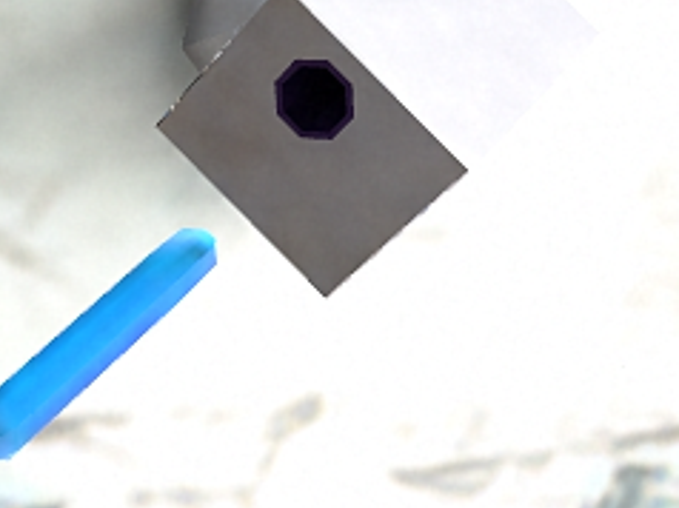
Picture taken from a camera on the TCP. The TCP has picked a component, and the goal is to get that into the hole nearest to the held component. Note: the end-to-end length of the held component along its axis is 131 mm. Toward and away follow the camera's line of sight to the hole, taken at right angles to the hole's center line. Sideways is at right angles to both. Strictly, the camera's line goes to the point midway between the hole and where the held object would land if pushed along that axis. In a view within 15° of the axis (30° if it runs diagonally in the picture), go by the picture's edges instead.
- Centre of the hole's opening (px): [313, 99]
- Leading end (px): [204, 242]
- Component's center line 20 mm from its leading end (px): [109, 327]
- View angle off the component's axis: 37.9 degrees
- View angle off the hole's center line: 33.4 degrees
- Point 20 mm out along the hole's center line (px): [233, 172]
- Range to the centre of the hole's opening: 23.7 cm
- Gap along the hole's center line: 31.2 mm
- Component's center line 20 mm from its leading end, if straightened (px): [110, 330]
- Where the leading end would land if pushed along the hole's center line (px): [331, 123]
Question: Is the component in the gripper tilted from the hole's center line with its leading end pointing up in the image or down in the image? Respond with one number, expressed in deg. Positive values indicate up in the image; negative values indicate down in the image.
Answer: -0.7
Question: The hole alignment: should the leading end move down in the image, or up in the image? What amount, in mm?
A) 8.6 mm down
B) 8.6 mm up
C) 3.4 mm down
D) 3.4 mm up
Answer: D
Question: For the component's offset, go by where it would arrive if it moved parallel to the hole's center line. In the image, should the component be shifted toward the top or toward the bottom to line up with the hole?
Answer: Toward the top
